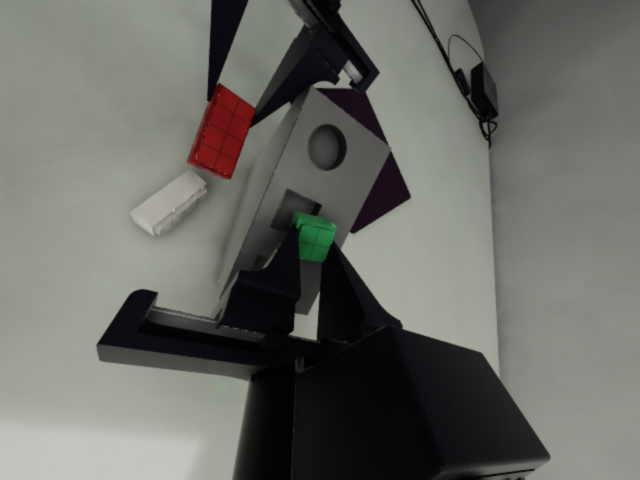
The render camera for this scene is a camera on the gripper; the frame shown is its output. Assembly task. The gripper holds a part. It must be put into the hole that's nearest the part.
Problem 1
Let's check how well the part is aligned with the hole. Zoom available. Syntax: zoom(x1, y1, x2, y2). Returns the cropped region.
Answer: zoom(230, 140, 380, 290)
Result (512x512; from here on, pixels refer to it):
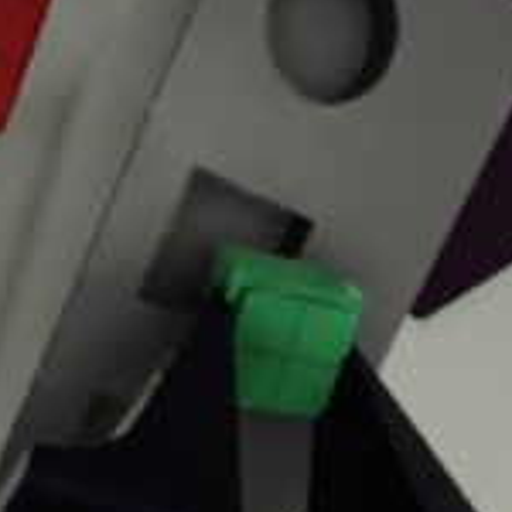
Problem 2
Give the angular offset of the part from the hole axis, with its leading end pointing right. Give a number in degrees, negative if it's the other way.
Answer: +8
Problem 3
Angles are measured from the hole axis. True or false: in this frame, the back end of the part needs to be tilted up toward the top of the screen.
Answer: True
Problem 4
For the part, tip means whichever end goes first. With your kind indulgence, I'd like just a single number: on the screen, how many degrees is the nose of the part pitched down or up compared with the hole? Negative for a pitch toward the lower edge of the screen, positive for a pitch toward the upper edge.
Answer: +4°
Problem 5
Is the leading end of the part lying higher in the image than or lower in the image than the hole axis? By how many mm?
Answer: Lower, 15 mm
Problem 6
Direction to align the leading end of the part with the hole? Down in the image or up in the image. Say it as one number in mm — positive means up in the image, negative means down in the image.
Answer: +15
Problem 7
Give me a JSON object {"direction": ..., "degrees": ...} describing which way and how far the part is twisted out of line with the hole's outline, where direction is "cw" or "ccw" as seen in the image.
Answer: {"direction": "ccw", "degrees": 11}
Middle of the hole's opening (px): [227, 258]
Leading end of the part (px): [264, 316]
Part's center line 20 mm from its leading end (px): [282, 350]
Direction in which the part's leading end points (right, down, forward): [-0.25, -0.40, 0.88]
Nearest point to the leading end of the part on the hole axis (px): [232, 262]
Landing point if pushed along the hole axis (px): [259, 312]
